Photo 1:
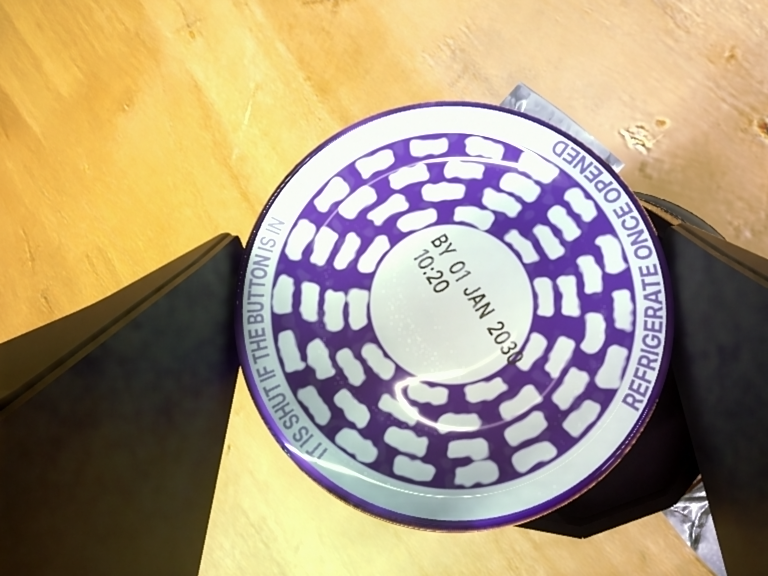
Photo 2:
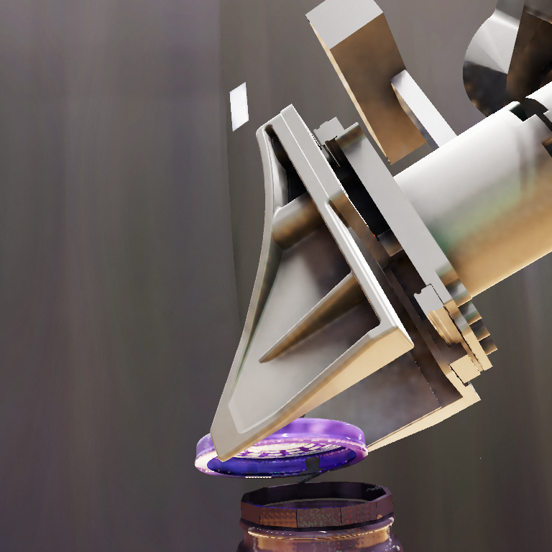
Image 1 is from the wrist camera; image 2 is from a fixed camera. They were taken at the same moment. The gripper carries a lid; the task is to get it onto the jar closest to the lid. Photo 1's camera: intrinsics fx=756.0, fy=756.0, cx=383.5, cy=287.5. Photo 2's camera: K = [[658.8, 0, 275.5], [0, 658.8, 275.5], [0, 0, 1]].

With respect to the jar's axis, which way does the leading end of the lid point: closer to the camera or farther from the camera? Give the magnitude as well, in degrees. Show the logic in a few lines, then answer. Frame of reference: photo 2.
If it were straight, the lid would be seen about 83° from end-on
It's seen about 102° from end-on
Its tail end leans 102 - 83 = 19° farther from the camera, so its leading end points closer to the camera
Answer: Closer, 19 degrees
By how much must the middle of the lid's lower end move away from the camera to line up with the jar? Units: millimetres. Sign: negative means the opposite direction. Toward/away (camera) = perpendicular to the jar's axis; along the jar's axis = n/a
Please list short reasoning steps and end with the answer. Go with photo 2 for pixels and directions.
Leading end at (281, 461), jar at (315, 493)
Gap along the axis ≈ 14.1 mm
Pushed straight on, it lands at (283, 499)
Its miss has a component of 4.4 px closer to the camera
Scale that way ≈ 0.46 px/mm
Offset = 4.4 / 0.46 = 9.6 mm
Answer: 9.6
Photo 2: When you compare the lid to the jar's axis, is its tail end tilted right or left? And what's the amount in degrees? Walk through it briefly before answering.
Leading end at (281, 461)
10 mm back along its center line: (280, 435)
If it were straight, that would be at (280, 435)
The difference has a component of 0.6 px left
At about 2.55 px/mm, that's 0.6 / 2.55 = 0.2 mm
Its tail end leans asin(0.2 / 10) = 1° that way, so its leading end points right
Answer: Left, 1 degree
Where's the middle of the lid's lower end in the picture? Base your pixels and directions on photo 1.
(449, 311)
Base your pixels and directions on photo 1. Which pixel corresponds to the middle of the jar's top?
(549, 356)
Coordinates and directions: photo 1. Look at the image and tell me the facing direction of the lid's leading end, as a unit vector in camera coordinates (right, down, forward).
[0.05, 0.22, 0.98]
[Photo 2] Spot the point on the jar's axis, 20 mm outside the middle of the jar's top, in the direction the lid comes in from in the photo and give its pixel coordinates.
(312, 442)
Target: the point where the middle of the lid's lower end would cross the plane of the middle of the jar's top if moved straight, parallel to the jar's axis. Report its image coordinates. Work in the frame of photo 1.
(469, 314)
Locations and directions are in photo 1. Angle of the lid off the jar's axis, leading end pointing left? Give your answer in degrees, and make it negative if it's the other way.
16
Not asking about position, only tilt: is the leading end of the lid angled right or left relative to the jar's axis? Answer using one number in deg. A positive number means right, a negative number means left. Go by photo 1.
-16
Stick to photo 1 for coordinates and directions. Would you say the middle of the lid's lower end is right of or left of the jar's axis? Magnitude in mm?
Left, 13.9 mm
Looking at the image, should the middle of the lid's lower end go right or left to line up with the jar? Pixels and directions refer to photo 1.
Right
